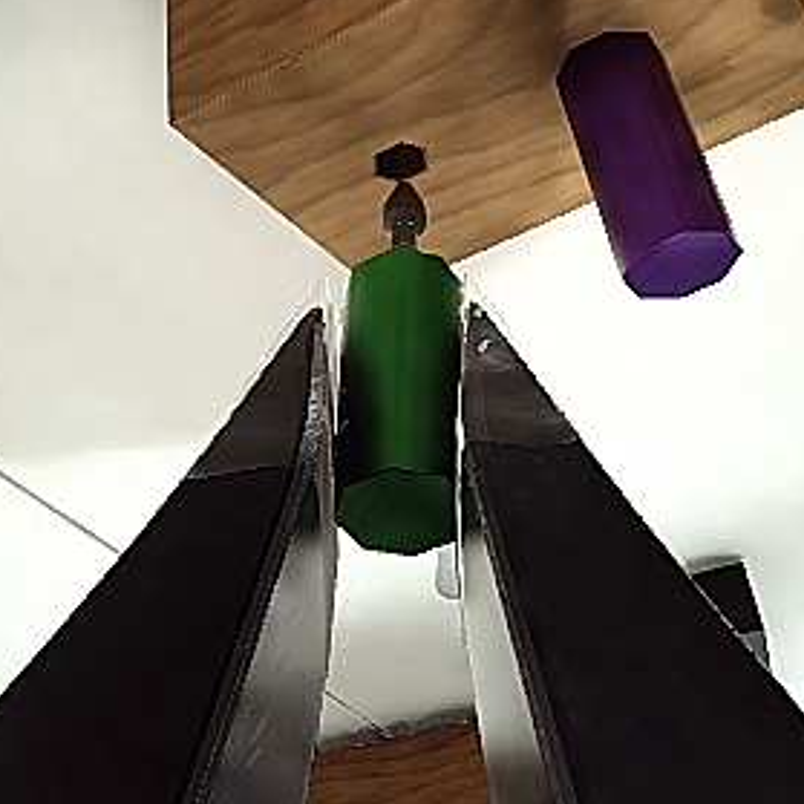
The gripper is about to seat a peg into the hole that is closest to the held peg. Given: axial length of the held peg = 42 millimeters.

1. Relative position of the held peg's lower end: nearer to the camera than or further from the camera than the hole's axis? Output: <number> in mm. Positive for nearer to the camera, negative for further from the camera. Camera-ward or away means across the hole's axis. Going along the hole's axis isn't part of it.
3.9
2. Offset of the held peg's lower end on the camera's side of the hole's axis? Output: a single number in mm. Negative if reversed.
3.9
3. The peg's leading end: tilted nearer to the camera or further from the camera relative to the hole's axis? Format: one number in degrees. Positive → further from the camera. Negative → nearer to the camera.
14
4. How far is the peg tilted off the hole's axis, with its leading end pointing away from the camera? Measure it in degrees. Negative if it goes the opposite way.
14
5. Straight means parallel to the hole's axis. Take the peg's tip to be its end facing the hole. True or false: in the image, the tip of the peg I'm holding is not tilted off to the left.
True
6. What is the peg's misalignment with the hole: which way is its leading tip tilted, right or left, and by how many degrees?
Right, 6 degrees
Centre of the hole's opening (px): (401, 164)
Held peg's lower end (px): (404, 186)
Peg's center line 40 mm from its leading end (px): (402, 494)
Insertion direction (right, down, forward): [-0.13, -0.73, 0.67]
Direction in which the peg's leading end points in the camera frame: [0.01, -0.56, 0.83]
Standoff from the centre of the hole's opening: 6.1 mm
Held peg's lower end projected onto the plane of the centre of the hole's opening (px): (396, 142)
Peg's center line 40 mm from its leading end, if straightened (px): (466, 547)
